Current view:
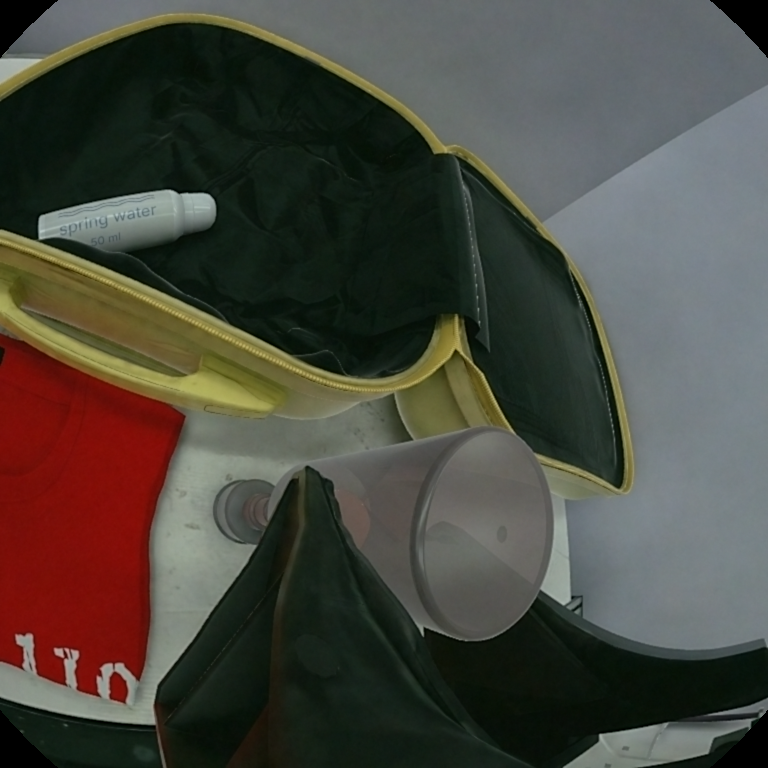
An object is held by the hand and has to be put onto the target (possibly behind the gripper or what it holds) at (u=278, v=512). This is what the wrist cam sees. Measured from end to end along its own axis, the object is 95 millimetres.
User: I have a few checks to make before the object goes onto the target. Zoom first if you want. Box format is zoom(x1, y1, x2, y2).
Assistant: zoom(250, 420, 450, 620)
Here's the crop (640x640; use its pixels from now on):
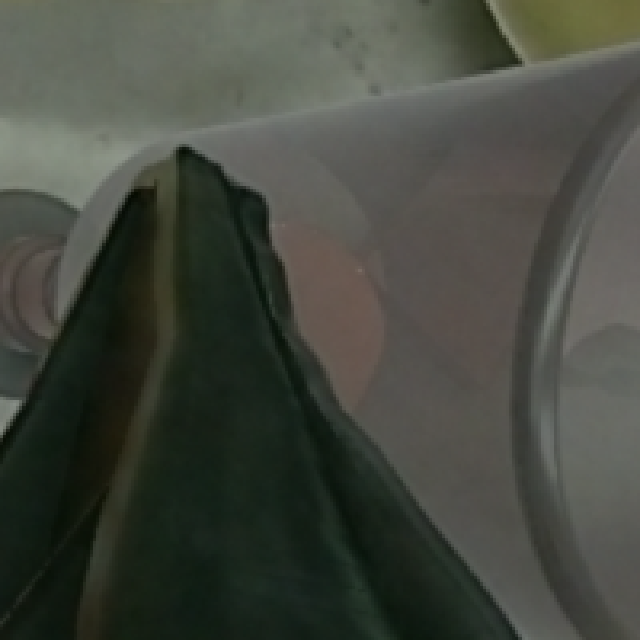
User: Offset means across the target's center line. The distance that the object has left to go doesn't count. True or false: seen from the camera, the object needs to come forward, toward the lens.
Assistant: True
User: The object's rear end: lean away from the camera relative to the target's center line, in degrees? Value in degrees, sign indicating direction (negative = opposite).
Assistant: -1
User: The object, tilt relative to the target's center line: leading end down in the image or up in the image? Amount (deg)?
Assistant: 4° up
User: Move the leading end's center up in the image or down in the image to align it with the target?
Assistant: Up
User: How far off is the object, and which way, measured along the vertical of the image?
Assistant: 1.9 mm toward the bottom
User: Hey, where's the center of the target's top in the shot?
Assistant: (91, 294)
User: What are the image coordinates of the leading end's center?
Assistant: (231, 305)
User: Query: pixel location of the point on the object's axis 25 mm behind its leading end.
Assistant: (318, 319)
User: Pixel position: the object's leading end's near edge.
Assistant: (55, 307)
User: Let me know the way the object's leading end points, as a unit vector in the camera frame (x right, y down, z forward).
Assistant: [-0.56, 0.26, 0.79]
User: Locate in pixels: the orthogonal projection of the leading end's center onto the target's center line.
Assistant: (162, 293)
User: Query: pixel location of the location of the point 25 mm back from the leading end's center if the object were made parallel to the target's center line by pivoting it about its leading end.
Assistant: (321, 303)
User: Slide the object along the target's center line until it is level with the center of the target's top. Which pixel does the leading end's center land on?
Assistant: (150, 306)
